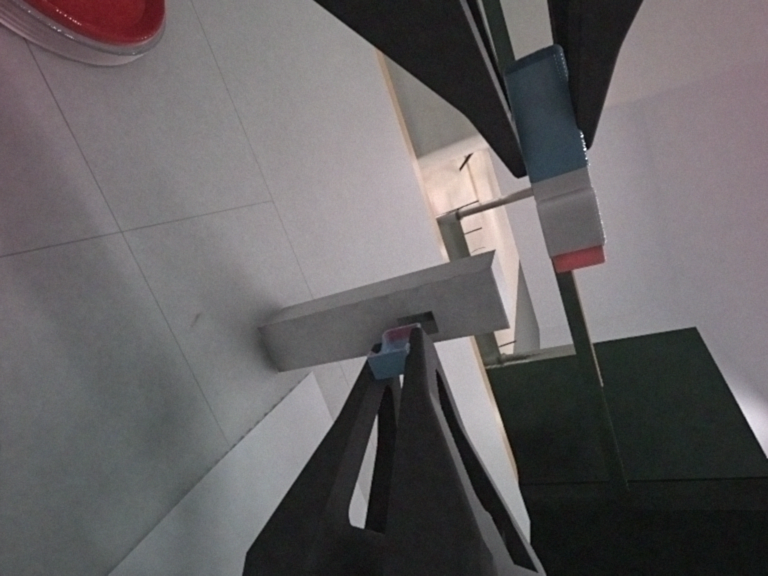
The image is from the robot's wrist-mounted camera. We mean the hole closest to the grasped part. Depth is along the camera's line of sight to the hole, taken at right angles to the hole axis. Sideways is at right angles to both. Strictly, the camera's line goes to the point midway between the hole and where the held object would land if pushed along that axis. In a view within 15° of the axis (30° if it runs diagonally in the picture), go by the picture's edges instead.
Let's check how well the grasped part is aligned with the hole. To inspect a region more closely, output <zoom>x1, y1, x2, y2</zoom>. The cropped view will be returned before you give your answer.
<zoom>370, 280, 480, 390</zoom>
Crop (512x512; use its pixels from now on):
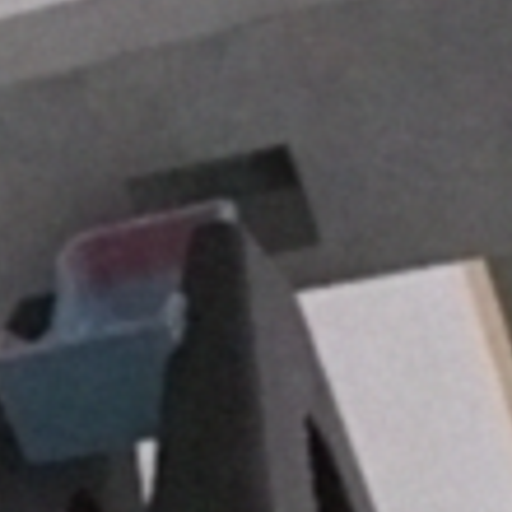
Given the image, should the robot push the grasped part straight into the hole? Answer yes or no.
No. Tilt the grasped part's rear end 4° further from the camera, pivoting on its leading end. Shift the grasped part 1.7 mm to the right. Then slide it straight in.
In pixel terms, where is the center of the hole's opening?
(221, 212)
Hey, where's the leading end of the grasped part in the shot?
(169, 264)
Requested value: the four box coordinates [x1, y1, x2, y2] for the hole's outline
[121, 142, 324, 278]
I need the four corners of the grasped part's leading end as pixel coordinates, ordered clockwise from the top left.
(71, 235), (235, 195), (269, 293), (106, 329)
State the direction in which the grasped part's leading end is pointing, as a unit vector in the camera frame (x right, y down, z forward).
[0.28, -0.30, 0.91]
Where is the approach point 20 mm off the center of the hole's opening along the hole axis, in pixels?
(158, 326)
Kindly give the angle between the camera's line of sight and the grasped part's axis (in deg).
28°
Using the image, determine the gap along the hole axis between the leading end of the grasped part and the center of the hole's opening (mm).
11.4 mm
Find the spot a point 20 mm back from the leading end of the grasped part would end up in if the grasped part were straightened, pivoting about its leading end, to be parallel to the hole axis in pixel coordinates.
(94, 393)
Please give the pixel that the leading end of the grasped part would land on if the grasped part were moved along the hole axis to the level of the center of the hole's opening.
(204, 203)
